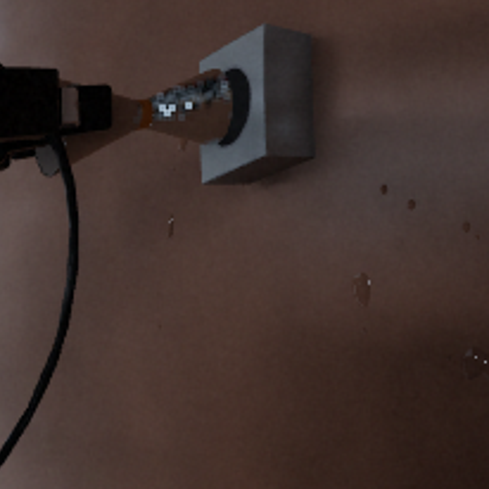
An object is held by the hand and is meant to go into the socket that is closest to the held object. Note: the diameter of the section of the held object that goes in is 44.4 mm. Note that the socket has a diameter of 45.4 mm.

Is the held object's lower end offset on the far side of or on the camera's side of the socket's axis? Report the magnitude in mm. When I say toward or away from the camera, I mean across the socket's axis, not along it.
Hard to tell from this view: somewhere between 2.0 mm to the far side and 13.0 mm to the far side. I'd look again from closer, or from another side.
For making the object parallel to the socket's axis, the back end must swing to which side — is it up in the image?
Yes
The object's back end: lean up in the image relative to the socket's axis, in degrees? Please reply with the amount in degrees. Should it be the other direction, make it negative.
-7
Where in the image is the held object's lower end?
x=212, y=107
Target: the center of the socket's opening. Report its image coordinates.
x=228, y=107
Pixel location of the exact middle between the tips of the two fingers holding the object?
x=92, y=119
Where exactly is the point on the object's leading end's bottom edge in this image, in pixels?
x=209, y=145
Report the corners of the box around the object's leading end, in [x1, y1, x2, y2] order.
[192, 68, 232, 145]
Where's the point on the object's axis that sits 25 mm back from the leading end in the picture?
x=180, y=110
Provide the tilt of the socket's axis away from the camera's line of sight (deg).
53
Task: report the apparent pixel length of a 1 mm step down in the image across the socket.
1.7
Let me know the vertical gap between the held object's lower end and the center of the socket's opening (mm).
10.0
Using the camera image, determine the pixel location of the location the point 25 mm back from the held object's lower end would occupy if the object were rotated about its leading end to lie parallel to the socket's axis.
x=180, y=104
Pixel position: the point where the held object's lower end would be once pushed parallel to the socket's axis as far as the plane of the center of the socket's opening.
x=224, y=108
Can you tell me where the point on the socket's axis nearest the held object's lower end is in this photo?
x=216, y=105
